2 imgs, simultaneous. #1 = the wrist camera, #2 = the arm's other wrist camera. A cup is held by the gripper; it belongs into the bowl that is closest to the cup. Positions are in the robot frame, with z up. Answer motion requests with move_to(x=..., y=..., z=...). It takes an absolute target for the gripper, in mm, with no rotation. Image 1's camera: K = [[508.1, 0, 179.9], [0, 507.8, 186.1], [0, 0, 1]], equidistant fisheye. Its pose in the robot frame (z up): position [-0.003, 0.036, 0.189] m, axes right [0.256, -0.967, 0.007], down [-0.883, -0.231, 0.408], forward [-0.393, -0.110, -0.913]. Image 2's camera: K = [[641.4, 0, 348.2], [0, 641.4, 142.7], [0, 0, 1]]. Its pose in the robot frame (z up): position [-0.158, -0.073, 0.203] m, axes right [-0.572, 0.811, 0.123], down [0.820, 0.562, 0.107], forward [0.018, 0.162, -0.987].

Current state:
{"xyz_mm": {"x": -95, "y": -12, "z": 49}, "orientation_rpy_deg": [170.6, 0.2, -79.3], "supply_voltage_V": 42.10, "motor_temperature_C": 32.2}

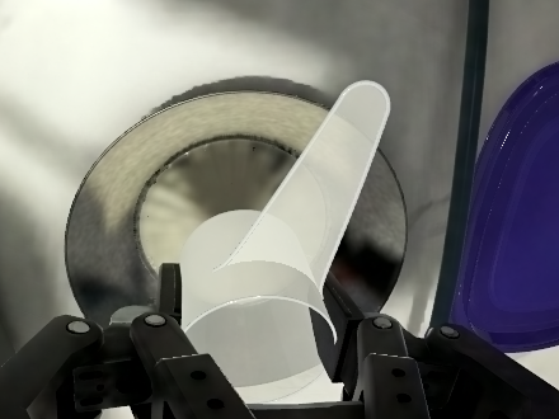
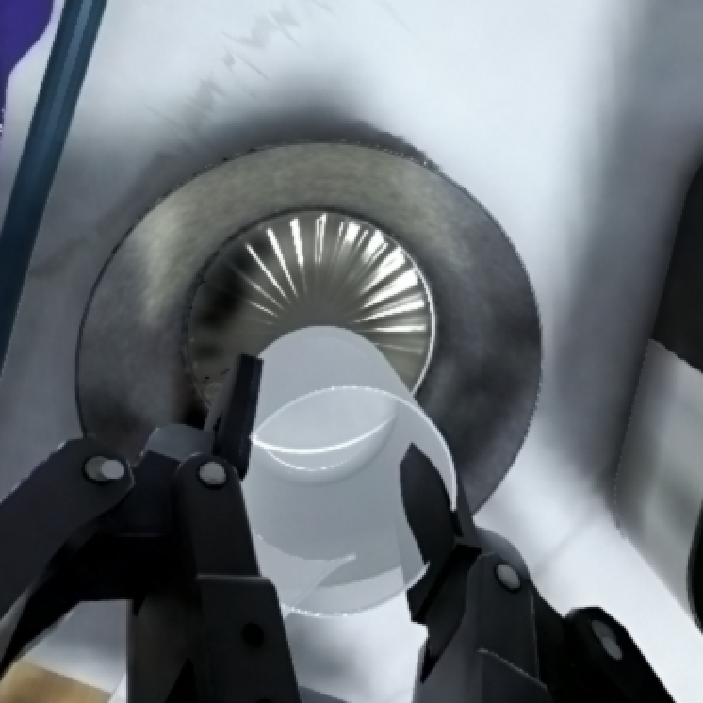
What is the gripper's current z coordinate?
49 mm
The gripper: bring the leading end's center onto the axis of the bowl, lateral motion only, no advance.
move_to(x=-100, y=-15, z=49)
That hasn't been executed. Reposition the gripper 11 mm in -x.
move_to(x=-106, y=-12, z=49)
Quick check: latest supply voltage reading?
42.10 V
